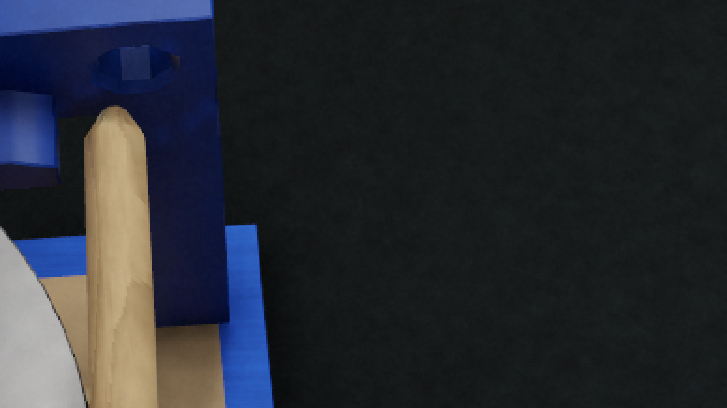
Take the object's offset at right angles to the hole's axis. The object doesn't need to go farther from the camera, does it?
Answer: No, it doesn't.
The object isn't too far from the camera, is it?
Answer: Yes, it is.
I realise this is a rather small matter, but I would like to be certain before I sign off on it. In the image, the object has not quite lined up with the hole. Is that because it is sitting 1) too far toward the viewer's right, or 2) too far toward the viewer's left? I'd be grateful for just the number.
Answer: 2
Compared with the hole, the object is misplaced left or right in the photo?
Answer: Left
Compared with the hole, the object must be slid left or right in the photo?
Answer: Right
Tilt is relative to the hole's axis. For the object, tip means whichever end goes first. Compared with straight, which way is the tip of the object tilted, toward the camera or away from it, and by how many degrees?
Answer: Away from the camera, 14°
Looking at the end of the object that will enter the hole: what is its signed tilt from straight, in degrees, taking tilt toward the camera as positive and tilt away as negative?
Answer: -14°
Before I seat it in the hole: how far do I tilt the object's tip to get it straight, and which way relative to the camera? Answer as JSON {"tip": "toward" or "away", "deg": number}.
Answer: {"tip": "toward", "deg": 14}
